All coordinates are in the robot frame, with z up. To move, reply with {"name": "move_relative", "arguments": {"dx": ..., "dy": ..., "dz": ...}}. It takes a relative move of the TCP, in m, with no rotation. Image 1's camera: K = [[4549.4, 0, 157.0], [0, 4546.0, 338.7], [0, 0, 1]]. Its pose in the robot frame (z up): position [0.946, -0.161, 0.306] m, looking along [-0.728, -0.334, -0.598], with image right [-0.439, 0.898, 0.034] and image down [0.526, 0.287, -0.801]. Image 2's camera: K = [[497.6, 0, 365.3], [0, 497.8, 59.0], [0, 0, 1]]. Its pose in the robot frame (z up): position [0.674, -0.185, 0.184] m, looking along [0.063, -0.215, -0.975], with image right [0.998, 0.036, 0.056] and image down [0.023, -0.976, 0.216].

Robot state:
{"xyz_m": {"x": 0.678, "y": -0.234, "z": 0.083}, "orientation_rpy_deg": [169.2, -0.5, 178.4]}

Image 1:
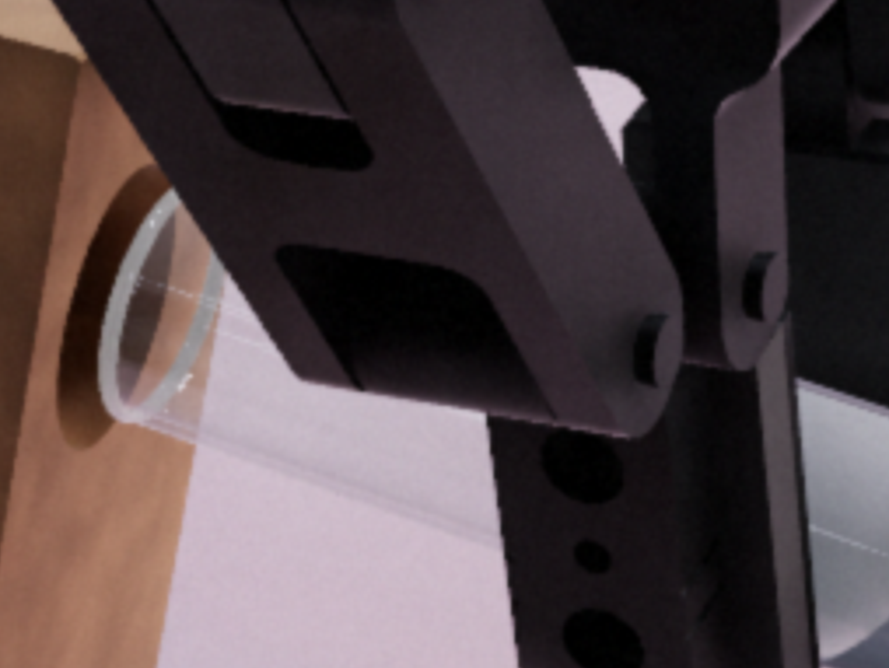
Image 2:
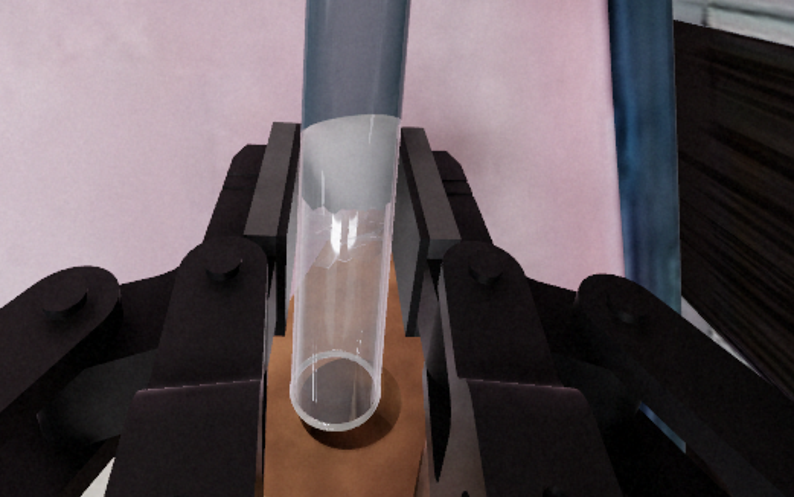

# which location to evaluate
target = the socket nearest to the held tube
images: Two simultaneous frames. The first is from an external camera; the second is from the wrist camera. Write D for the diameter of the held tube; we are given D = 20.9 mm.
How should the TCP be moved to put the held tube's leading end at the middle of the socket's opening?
{"name": "move_relative", "arguments": {"dx": 0.003, "dy": -0.002, "dz": 0.000}}
